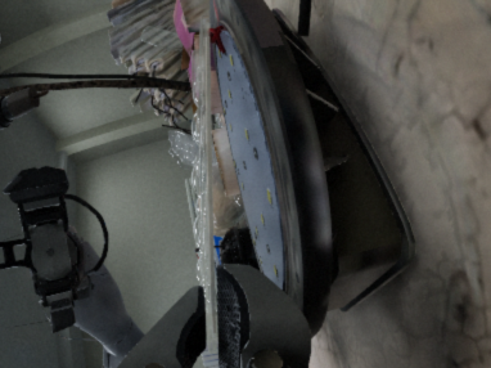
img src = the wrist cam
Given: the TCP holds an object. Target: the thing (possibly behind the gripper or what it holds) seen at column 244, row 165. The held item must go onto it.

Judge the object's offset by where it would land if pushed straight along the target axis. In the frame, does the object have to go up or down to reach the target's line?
It has to go up in the frame.
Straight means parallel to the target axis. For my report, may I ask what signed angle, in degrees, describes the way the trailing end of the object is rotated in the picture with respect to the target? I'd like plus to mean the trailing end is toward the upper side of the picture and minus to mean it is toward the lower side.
+11.5°
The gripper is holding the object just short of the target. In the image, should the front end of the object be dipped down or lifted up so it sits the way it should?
up
